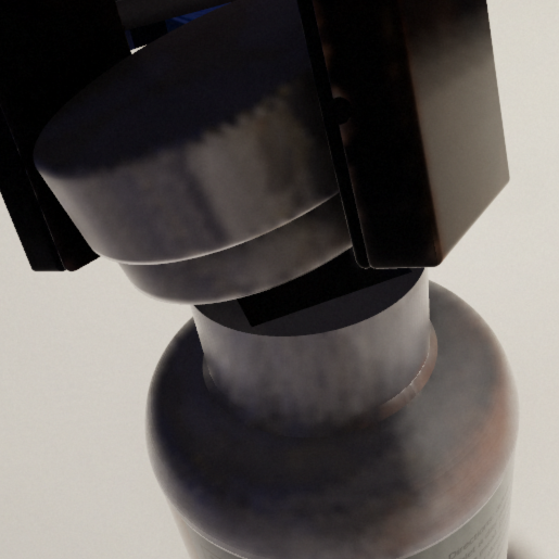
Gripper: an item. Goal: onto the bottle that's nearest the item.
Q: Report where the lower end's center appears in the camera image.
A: (265, 196)
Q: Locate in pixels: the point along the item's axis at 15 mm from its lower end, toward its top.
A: (208, 77)
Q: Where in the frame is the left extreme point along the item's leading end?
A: (126, 253)
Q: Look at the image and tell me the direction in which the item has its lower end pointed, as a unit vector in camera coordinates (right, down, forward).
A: [0.40, 0.74, 0.54]
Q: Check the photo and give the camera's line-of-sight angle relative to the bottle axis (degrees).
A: 56°
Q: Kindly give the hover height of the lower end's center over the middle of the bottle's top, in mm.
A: 12.4 mm
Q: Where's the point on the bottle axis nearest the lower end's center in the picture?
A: (289, 171)
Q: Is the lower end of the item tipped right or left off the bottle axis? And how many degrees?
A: right, 14°
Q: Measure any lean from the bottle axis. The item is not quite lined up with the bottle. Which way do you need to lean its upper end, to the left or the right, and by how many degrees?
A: To the right, 14°
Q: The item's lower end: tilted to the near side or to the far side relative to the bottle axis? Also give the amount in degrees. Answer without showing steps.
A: near side, 1°
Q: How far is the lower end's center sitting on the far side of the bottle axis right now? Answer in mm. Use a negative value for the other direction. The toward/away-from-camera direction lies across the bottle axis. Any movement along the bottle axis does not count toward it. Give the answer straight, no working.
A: -5.0
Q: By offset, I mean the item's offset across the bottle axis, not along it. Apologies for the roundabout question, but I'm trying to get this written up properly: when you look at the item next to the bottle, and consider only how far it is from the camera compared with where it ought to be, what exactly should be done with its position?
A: Move it farther from the camera
